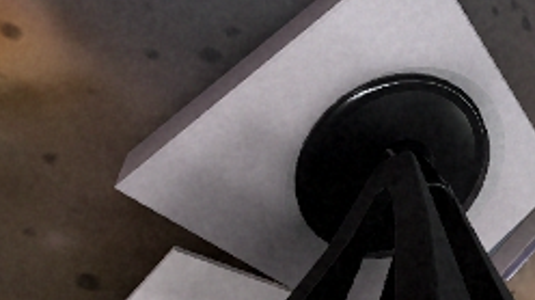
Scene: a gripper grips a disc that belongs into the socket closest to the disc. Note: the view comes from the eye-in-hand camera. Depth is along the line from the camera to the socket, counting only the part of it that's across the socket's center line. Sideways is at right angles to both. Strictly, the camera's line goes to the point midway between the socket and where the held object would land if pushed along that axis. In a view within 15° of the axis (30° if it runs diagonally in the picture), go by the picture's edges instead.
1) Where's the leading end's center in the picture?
[398, 166]

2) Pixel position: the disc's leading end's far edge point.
[438, 222]

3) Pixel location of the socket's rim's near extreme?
[358, 108]

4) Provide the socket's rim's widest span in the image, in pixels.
199

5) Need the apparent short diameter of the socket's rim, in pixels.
151

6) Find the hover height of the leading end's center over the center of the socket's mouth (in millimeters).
1

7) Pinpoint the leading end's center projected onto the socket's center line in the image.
[408, 179]

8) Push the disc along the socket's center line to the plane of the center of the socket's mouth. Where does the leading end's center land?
[397, 165]

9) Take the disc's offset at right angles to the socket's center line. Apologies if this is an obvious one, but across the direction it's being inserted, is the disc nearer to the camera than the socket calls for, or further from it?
nearer

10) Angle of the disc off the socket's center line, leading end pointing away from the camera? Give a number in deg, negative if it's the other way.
-1

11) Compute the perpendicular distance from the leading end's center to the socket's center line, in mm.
9
